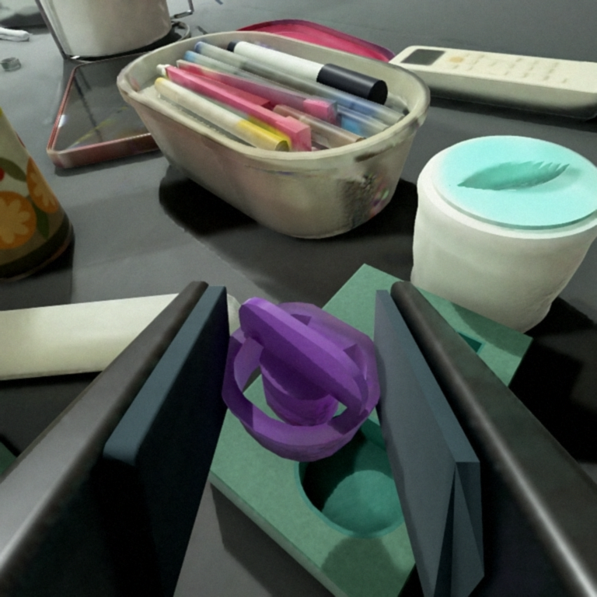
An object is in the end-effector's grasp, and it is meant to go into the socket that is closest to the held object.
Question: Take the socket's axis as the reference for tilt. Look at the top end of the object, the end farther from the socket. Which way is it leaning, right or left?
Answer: Right
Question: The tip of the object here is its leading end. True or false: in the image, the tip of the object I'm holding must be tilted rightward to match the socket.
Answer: True
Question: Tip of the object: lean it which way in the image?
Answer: Right
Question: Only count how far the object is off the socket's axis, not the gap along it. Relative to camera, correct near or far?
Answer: Near
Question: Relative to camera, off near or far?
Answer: Far
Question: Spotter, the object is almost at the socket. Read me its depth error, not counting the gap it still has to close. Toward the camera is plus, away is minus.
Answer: -1.6 mm
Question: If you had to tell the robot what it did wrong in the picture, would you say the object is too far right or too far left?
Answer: I'd say it's too far left.
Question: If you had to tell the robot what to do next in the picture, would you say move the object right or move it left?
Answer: I'd say move it right.
